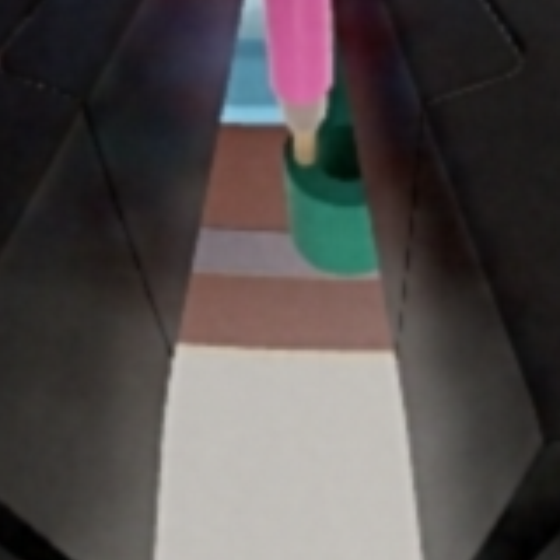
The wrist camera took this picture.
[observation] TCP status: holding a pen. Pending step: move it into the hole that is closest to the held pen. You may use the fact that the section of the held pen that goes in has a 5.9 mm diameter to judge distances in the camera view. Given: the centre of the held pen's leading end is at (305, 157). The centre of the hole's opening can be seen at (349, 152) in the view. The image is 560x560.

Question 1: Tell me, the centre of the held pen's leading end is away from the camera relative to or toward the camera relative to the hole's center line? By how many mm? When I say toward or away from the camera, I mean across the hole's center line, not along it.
1 mm toward
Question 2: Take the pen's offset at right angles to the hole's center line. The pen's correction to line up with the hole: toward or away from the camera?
Away
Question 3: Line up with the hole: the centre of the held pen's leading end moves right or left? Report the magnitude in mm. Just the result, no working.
6 mm right
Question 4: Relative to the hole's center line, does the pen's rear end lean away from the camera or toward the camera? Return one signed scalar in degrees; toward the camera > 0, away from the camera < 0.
0
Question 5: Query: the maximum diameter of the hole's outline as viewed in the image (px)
70
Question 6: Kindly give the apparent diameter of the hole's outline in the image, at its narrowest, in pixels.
57
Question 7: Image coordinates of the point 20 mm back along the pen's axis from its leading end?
(301, 75)
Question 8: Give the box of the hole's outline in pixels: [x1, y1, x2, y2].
[314, 124, 384, 181]
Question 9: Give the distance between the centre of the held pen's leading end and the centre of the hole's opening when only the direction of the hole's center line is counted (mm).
1
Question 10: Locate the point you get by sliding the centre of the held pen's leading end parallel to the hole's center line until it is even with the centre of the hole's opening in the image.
(305, 159)
